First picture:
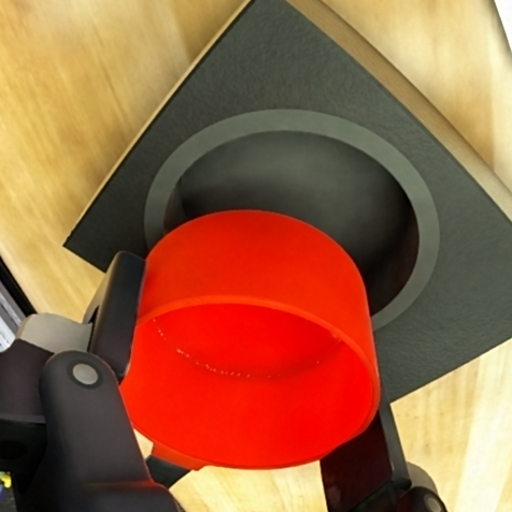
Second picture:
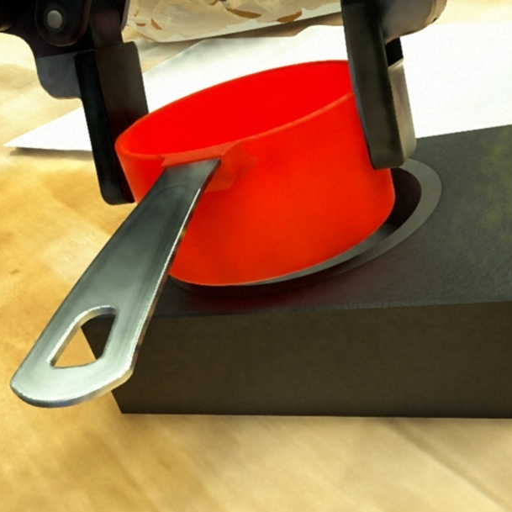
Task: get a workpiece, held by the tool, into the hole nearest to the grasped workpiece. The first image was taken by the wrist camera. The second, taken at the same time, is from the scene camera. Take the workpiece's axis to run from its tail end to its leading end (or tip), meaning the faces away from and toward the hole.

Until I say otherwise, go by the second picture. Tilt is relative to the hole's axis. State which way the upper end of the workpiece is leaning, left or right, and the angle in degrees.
Right, 2 degrees
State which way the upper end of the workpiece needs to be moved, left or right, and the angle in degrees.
Left, 2 degrees
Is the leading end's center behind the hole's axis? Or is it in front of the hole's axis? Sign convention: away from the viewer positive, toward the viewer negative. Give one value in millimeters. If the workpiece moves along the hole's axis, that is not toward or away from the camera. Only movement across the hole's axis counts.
-16.1
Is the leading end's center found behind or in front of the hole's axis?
In front
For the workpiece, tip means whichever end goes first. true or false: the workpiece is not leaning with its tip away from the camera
true
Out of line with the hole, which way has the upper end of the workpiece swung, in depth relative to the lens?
Away from the lens
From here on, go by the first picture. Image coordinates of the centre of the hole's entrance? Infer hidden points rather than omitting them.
(289, 247)
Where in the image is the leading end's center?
(251, 302)
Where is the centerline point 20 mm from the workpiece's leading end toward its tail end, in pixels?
(244, 358)
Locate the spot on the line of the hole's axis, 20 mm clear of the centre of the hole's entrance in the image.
(283, 302)
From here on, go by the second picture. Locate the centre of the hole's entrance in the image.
(299, 219)
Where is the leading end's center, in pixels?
(276, 231)
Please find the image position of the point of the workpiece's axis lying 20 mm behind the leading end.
(255, 156)
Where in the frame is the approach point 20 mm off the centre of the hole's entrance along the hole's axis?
(277, 151)
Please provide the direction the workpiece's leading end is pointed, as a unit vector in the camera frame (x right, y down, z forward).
[0.28, 0.86, 0.43]
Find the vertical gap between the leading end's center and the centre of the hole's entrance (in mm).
5.9
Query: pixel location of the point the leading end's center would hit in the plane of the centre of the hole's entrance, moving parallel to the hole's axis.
(283, 251)
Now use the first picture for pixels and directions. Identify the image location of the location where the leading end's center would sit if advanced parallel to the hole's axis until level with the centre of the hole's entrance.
(254, 287)
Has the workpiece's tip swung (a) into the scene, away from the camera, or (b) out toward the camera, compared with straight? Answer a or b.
a
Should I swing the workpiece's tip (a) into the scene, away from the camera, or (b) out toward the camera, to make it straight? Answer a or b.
b
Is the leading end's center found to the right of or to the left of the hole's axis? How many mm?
7.6 mm left
